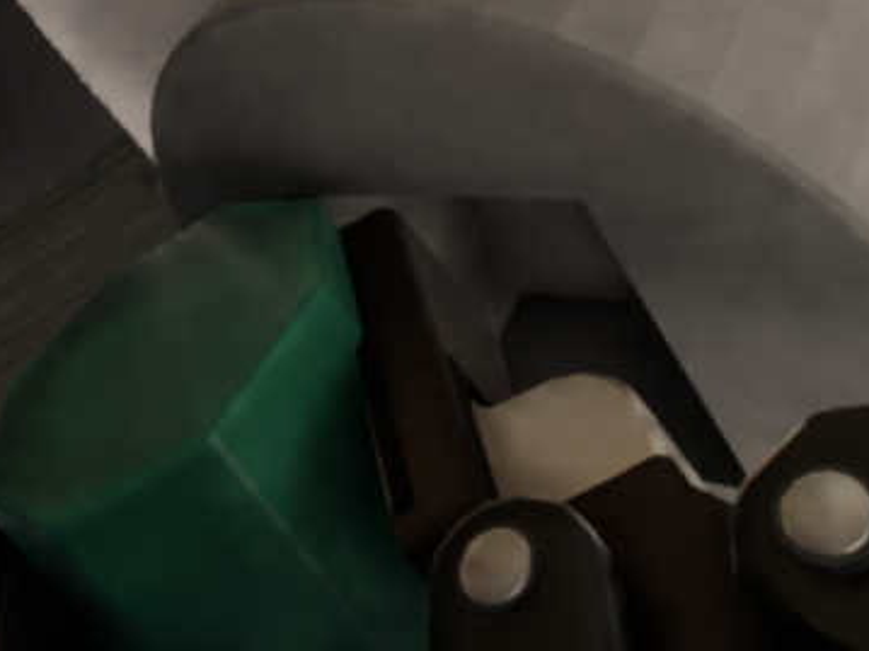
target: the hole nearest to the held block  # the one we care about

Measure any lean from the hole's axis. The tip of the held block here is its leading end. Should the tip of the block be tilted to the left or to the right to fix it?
The tip should be tilted to the left.
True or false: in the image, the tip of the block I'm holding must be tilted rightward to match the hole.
False
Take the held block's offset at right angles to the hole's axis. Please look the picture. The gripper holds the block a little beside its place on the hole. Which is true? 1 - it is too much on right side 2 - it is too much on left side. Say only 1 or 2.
2
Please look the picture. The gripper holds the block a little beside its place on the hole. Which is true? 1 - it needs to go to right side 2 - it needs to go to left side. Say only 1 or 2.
1
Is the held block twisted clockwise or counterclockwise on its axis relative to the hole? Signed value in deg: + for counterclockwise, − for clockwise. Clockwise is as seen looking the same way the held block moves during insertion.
7
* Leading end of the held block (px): (376, 343)
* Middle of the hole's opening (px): (504, 334)
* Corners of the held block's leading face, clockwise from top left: (218, 201), (326, 195), (542, 494), (416, 466)
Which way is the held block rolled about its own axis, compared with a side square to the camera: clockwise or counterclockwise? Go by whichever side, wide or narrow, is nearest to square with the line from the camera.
Clockwise
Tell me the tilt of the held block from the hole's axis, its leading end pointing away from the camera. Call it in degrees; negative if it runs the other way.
0
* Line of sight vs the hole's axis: 62 degrees
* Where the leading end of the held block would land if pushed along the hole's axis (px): (414, 276)
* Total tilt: 5 degrees
